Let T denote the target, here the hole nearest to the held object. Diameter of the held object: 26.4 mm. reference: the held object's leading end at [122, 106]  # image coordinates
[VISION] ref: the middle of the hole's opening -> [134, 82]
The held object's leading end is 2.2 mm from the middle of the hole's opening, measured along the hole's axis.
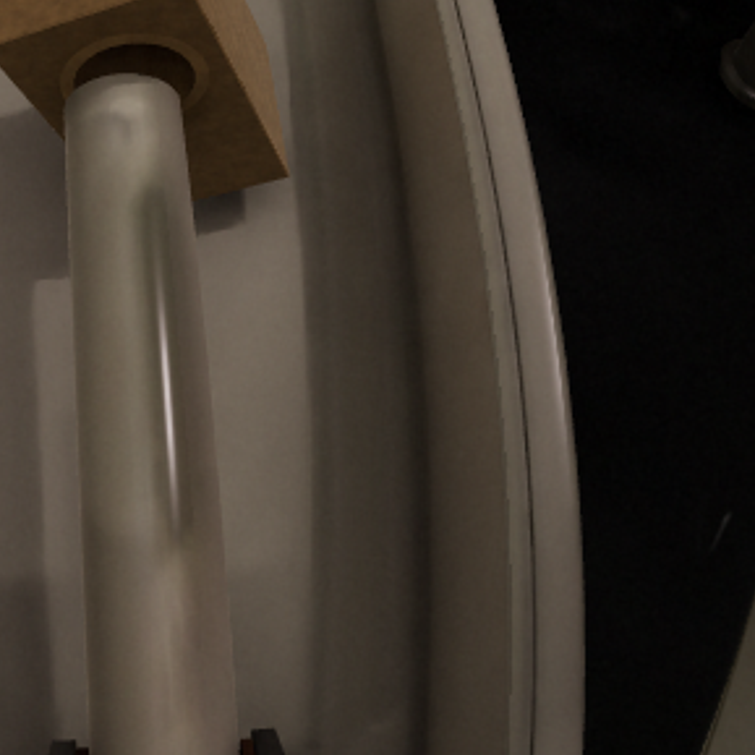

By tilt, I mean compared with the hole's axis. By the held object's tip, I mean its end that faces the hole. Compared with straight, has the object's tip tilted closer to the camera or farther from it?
Closer to the camera.
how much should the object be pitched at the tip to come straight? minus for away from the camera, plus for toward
-2.0°
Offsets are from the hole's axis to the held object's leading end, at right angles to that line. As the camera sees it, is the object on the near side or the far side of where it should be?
the far side
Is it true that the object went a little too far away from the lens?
Yes
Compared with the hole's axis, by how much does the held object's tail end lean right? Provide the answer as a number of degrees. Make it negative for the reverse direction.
0.7
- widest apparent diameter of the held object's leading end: 116 px
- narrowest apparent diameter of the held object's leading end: 65 px
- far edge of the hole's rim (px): [136, 117]
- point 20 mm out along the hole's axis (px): [140, 157]
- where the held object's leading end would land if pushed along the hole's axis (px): [121, 99]
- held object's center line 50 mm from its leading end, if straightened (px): [134, 310]
